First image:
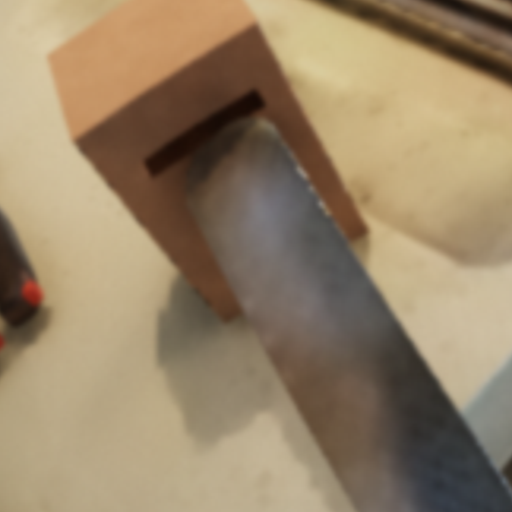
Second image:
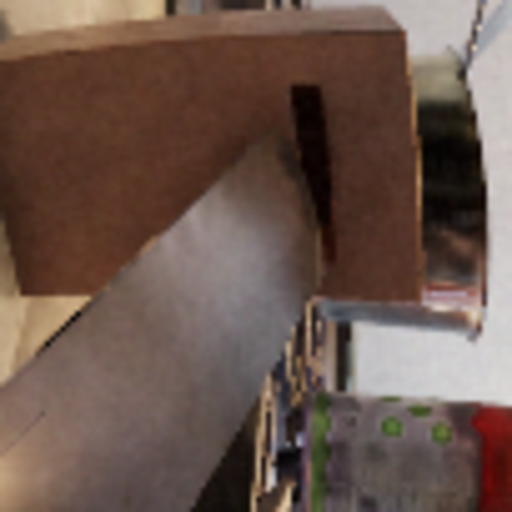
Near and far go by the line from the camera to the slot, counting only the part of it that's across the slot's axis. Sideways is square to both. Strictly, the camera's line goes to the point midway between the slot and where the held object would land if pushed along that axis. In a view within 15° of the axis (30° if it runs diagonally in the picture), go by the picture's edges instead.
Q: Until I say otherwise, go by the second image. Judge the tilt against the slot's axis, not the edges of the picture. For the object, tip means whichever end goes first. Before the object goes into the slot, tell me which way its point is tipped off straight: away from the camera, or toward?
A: Toward
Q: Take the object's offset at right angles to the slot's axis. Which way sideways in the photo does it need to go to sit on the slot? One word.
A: right
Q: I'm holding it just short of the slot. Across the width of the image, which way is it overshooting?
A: To the left.
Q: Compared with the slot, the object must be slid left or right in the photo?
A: Right
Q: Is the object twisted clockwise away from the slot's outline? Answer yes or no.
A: No
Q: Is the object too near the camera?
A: No
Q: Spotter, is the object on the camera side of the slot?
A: No
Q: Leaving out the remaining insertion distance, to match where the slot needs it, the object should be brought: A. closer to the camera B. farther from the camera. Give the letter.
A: A
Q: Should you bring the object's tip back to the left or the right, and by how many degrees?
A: The left, 11°
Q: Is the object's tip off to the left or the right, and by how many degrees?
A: The right, 11°
